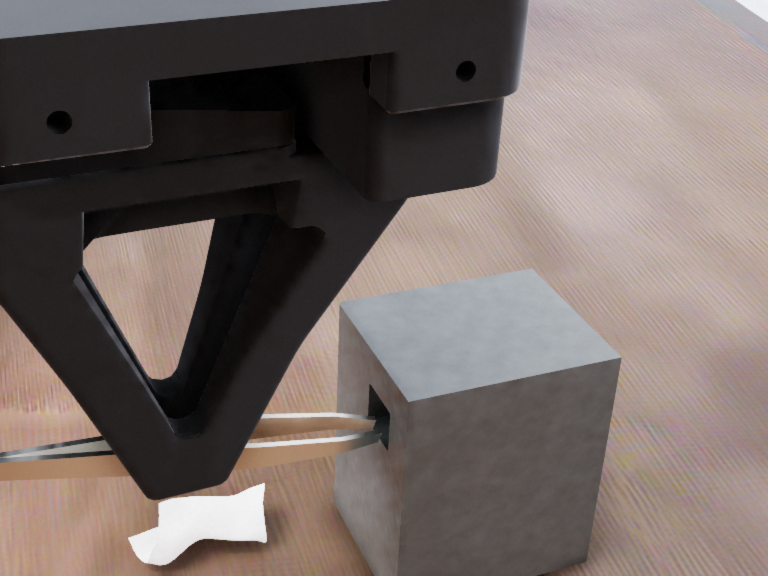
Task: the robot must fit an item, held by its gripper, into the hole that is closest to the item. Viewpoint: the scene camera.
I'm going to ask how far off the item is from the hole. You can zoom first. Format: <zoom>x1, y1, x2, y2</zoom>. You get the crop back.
<zoom>230, 330, 460, 560</zoom>
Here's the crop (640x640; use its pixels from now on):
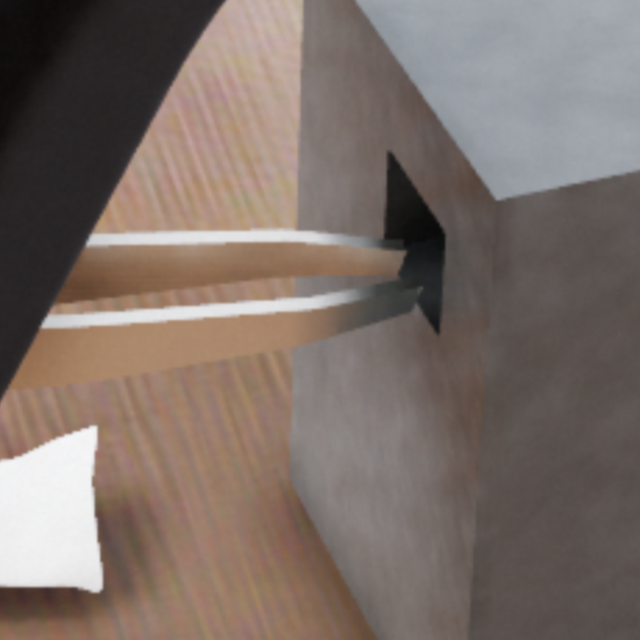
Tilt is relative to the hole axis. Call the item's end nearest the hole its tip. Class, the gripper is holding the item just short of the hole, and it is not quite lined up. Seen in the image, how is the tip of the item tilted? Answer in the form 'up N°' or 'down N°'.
down 6°
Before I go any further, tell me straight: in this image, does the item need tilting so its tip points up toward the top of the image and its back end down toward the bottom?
Yes
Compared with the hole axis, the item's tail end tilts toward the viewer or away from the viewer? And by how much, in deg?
Toward, 6°
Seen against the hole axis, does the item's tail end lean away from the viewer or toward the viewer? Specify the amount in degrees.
Toward, 6°
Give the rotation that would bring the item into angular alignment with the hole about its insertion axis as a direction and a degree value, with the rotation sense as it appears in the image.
anticlockwise 14 deg
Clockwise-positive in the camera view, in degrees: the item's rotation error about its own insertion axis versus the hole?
14°
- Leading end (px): (407, 275)
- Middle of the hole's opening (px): (413, 242)
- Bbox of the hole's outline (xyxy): [383, 147, 445, 338]
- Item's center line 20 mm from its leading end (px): (133, 303)
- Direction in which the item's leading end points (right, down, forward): [0.90, -0.04, 0.43]
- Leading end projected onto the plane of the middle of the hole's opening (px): (425, 271)
